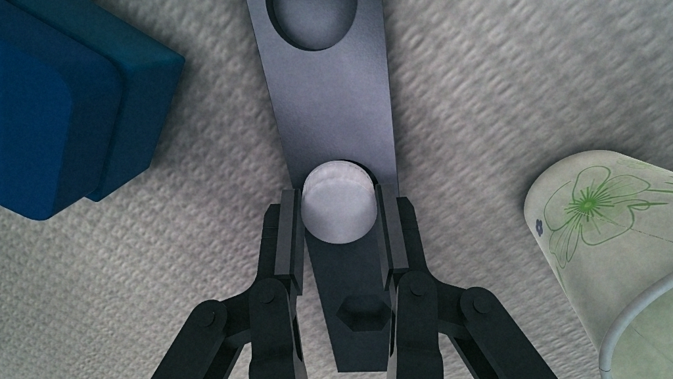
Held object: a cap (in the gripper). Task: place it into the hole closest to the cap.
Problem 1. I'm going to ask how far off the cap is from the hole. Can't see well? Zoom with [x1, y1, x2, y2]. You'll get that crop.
[270, 120, 400, 250]
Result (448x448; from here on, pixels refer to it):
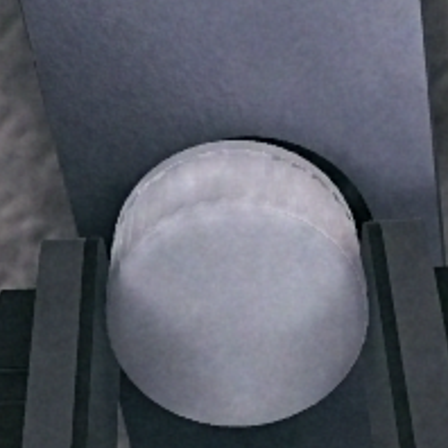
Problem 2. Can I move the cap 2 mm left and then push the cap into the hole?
No. That move goes the wrong way. Tilt the cap's back end 5° left, pivoting on its leading end. Move the cap 2 mm right. Then guide it straight in.
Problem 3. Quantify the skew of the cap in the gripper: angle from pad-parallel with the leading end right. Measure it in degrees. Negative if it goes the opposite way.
0
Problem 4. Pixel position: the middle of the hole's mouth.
(253, 251)
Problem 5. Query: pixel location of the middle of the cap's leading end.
(235, 252)
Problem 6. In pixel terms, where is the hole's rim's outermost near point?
(271, 137)
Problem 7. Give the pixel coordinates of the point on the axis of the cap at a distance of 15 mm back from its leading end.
(236, 310)
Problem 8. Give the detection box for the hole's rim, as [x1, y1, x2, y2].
[130, 137, 377, 355]
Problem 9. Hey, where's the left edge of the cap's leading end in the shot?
(113, 238)
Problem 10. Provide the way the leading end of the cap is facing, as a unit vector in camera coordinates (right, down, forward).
[-0.01, -0.45, 0.89]
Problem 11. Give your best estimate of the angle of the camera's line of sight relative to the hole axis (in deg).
28°
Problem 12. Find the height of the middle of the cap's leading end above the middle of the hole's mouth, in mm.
2 mm
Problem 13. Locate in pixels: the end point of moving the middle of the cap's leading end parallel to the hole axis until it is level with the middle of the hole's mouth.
(236, 246)
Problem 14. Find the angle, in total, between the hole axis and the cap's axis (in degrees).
5°
